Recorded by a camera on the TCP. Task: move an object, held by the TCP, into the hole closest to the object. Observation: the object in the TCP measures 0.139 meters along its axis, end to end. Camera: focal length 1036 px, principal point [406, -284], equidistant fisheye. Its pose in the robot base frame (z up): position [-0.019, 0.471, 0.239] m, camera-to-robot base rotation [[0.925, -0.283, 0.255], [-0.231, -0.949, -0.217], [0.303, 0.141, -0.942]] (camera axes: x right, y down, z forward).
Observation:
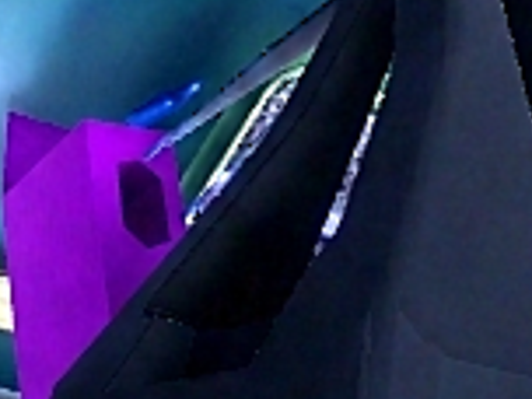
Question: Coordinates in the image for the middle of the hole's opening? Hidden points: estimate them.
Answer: [143, 203]
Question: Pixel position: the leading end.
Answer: [162, 188]
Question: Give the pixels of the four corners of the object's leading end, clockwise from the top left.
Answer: [141, 157], [145, 155], [184, 218], [180, 220]
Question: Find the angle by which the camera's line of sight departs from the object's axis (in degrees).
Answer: 35 degrees
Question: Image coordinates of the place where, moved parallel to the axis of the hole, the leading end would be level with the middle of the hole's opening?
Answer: [149, 198]
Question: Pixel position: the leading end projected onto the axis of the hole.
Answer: [157, 192]
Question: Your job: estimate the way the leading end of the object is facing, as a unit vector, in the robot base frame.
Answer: [-0.63, -0.59, -0.51]
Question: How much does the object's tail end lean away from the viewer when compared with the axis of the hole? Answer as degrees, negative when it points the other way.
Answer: -2
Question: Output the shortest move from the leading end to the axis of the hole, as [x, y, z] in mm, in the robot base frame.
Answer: [-1.2, 0.2, 1.3]
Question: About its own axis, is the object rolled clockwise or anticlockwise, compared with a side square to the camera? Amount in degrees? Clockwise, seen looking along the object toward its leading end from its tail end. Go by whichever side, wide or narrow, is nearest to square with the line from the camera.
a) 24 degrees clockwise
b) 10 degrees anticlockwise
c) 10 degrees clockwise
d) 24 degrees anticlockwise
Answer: c
